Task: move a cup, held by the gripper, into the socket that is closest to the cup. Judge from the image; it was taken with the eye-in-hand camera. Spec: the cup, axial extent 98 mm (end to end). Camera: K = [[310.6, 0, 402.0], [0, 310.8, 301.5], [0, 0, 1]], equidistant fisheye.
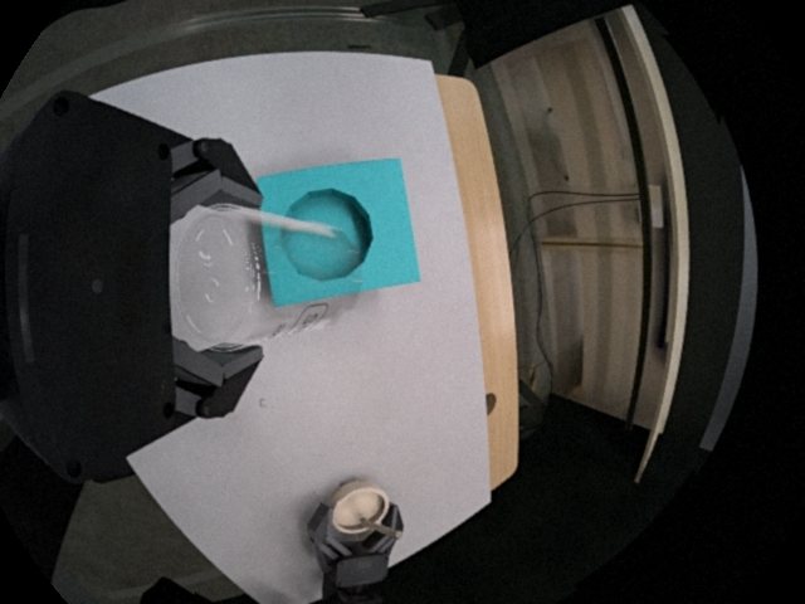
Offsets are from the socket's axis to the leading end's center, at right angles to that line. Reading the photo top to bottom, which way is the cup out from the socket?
Toward the bottom
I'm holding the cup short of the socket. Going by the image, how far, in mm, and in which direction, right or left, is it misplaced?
7 mm, left
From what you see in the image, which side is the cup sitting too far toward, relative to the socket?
The left
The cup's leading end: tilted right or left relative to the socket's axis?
right
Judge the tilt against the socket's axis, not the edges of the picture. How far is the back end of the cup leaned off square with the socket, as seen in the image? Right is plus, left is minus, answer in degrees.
-30.8°
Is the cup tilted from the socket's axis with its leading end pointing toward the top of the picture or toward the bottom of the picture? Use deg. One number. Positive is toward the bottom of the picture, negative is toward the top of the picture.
-0.9
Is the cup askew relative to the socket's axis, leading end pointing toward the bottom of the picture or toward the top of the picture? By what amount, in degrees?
0.9° up
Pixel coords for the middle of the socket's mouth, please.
x=326, y=233
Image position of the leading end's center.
x=316, y=276
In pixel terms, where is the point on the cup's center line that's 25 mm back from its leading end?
x=295, y=276
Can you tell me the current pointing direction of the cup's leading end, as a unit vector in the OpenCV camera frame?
[0.30, -0.08, 0.95]
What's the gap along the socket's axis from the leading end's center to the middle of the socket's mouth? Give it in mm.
Unclear from nearly end-on: probably 22 to 48 mm. A side view would help.
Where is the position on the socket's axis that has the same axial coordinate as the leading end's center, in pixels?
x=325, y=228
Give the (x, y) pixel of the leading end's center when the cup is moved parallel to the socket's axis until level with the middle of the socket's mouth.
x=317, y=276
